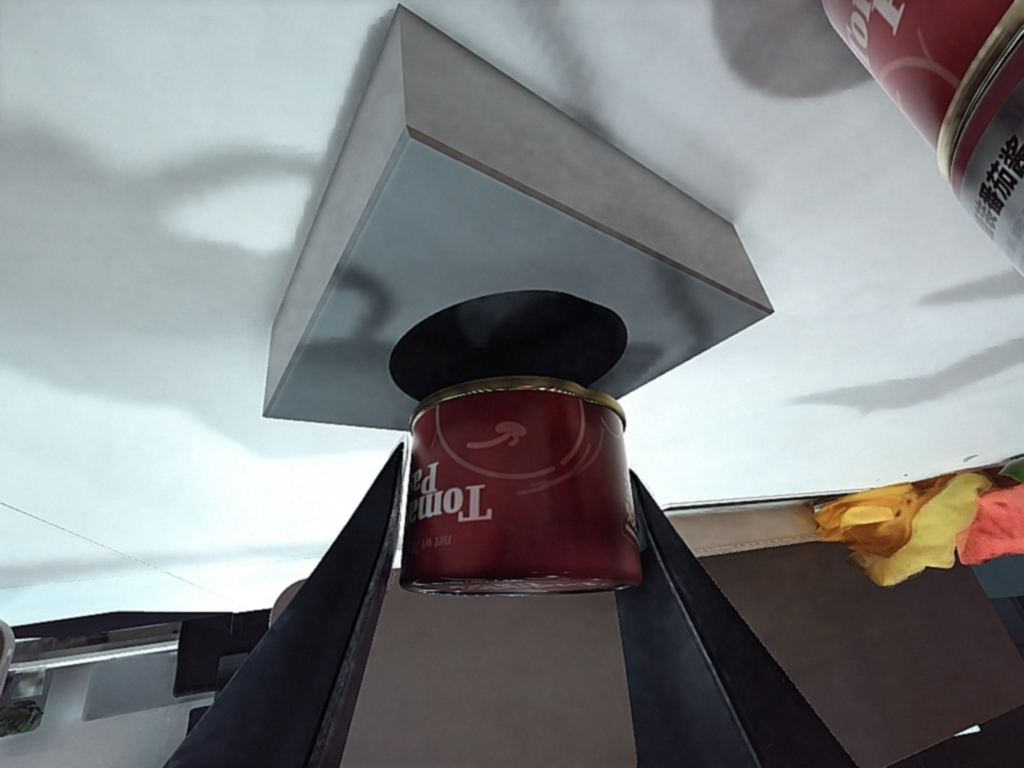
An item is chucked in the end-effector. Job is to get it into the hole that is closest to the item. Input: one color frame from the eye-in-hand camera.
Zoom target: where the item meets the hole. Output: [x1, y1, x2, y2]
[300, 180, 830, 710]
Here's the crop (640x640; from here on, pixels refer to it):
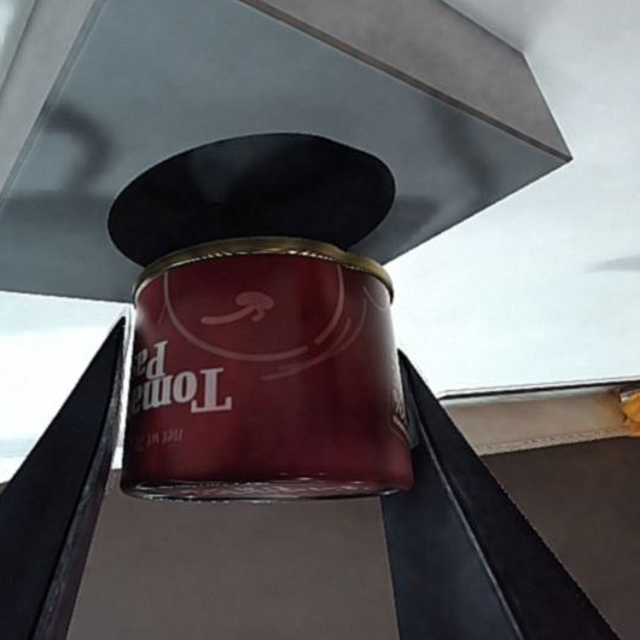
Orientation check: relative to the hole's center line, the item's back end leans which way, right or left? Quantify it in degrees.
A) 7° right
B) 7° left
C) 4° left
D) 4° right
B
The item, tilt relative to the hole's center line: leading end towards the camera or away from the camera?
away
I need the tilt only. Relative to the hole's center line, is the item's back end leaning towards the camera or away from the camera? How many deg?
2° towards
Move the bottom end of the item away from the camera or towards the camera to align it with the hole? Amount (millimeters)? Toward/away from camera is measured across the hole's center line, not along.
16.0 mm towards
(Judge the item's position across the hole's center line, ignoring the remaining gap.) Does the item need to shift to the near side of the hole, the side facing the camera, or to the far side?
near
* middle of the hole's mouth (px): (254, 222)
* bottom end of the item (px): (262, 295)
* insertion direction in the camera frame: [-0.14, -0.89, 0.44]
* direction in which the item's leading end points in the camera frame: [-0.01, -0.88, 0.47]
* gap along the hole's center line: 9.2 mm
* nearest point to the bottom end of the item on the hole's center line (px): (261, 265)
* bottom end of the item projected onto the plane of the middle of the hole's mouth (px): (256, 257)
